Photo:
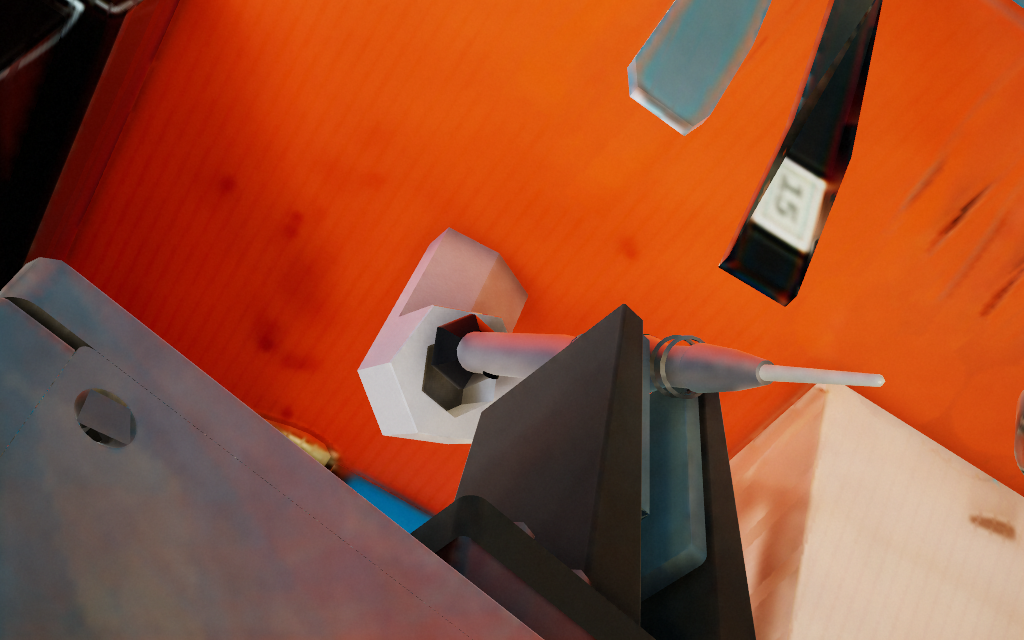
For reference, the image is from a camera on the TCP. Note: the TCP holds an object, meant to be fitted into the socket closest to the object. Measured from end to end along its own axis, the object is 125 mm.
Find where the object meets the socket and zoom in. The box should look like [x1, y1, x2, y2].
[380, 250, 600, 470]
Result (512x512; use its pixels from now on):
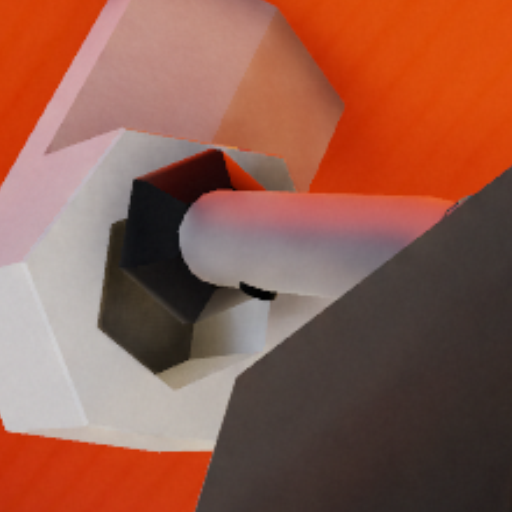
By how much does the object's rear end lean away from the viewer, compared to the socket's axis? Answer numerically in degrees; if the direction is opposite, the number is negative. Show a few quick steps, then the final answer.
If it were straight, the object would be seen about 20° from end-on
It's seen about 22° from end-on
Its rear end leans 22 - 20 = 2° away from the viewer, so its leading end points toward the viewer
Answer: 2
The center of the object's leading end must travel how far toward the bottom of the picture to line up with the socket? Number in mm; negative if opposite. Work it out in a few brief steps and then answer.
Leading end at (193, 235), socket at (187, 288)
Gap along the axis ≈ 2.5 mm
Pushed straight in, it lands at (183, 237)
Its miss has a component of 50.2 px toward the top of the picture
Scale that way ≈ 11.31 px/mm
Offset = 50.2 / 11.31 = 4.4 mm
Answer: 4.4
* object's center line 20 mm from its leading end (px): (285, 242)
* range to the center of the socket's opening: 25.2 cm
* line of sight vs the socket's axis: 20°
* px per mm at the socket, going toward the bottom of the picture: 11.3
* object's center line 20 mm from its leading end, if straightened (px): (276, 216)
